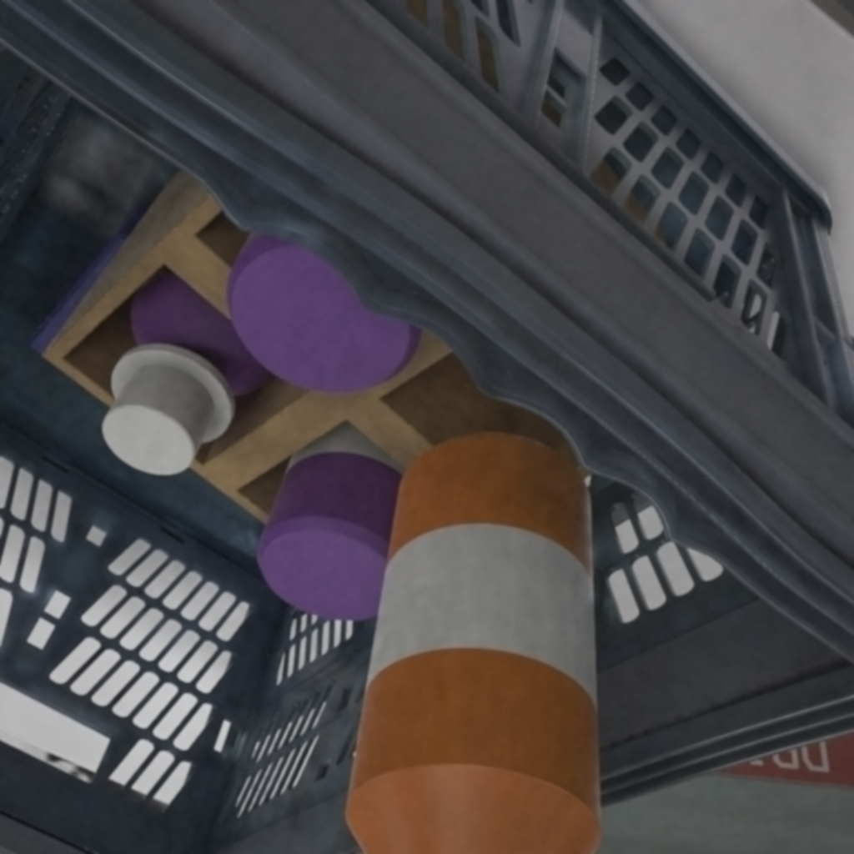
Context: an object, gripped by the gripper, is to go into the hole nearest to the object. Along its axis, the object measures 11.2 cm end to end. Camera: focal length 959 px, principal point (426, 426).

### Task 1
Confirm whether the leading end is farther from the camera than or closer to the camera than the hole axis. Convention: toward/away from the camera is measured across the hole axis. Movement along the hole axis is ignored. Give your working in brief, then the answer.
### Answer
Leading end at (494, 493), hole at (512, 414)
Gap along the axis ≈ 33.4 mm
Pushed straight in, it lands at (511, 393)
Its miss has a component of 21.2 px closer to the camera
Scale that way ≈ 3.17 px/mm
Offset = 21.2 / 3.17 = 6.7 mm
Answer: Closer

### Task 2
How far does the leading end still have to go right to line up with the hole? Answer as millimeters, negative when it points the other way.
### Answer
+1.1

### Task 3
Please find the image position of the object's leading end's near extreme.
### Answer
(504, 428)

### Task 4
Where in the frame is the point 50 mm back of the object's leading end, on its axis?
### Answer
(479, 704)

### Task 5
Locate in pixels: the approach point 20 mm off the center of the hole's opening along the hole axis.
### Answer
(502, 472)

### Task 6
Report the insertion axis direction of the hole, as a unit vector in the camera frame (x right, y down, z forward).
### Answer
[0.17, -0.66, 0.73]

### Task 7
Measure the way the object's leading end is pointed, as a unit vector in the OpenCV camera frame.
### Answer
[0.10, -0.68, 0.73]

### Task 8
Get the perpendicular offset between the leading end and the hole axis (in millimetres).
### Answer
6.8 mm
